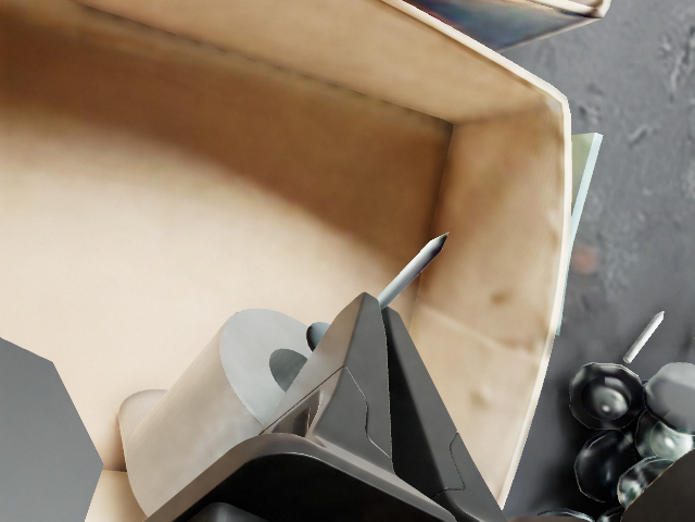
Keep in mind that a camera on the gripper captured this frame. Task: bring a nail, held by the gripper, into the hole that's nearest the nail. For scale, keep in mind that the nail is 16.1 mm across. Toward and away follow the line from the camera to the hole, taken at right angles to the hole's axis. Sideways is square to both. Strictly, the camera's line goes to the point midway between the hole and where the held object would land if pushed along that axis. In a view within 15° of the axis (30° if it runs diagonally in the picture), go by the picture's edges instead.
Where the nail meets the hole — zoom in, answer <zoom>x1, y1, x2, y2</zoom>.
<zoom>260, 200, 520, 460</zoom>
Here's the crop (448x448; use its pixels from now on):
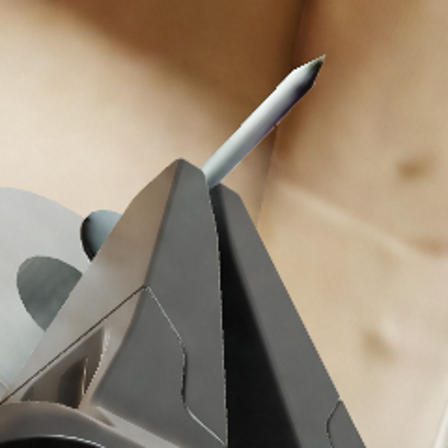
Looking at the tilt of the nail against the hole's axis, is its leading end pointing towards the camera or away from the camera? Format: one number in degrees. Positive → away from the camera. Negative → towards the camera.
-1
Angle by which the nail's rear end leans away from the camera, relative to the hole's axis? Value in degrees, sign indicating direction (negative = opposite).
1
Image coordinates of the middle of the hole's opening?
[67, 304]
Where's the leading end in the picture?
[123, 263]
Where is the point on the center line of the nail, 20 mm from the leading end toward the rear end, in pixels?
[216, 165]
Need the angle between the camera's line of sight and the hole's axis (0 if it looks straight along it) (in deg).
56
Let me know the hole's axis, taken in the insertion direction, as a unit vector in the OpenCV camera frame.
[-0.61, 0.68, 0.41]
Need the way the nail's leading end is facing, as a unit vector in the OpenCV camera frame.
[-0.61, 0.68, 0.40]
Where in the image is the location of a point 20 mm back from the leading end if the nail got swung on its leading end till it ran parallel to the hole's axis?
[216, 166]
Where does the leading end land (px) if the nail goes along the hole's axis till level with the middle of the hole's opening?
[75, 313]
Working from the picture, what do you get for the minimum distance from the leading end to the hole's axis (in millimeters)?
1.7
